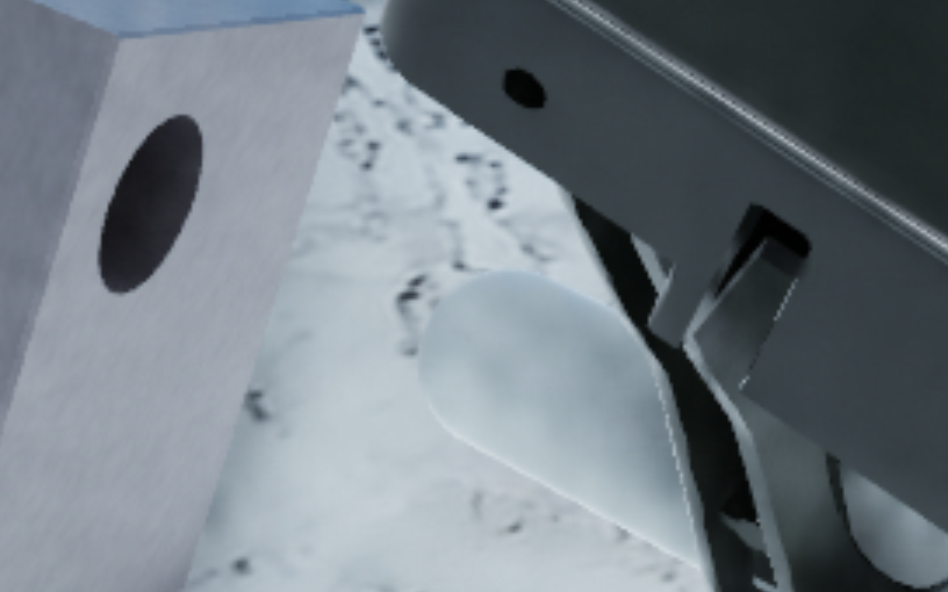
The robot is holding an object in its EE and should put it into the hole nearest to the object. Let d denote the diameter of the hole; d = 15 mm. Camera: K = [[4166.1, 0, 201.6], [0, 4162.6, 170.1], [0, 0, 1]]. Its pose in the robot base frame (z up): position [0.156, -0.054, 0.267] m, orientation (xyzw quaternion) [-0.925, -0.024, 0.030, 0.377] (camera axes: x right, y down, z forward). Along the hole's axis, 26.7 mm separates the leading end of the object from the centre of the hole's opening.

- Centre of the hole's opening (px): [151, 204]
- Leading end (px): [433, 321]
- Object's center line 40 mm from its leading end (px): [911, 566]
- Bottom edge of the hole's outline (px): [113, 293]
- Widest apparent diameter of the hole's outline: 193 px
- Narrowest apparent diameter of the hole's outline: 77 px
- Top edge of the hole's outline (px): [189, 116]
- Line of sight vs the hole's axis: 66.2°
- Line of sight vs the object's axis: 70.5°
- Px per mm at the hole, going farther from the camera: 5.2
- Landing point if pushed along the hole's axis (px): [131, 192]
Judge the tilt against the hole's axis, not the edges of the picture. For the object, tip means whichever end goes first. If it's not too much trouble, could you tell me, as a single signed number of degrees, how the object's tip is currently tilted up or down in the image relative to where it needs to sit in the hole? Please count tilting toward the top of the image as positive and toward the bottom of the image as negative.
+3.7°
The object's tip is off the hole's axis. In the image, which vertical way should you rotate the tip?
Down
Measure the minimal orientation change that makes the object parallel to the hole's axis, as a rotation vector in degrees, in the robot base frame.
[-1, -2, 3]
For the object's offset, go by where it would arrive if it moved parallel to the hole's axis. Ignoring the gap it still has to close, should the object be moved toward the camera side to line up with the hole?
No
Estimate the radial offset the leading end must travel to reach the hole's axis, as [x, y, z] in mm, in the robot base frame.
[1.2, 2.3, -3.7]
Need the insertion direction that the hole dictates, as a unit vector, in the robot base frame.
[-0.88, 0.48, 0.00]
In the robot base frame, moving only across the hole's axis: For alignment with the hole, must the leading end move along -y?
No
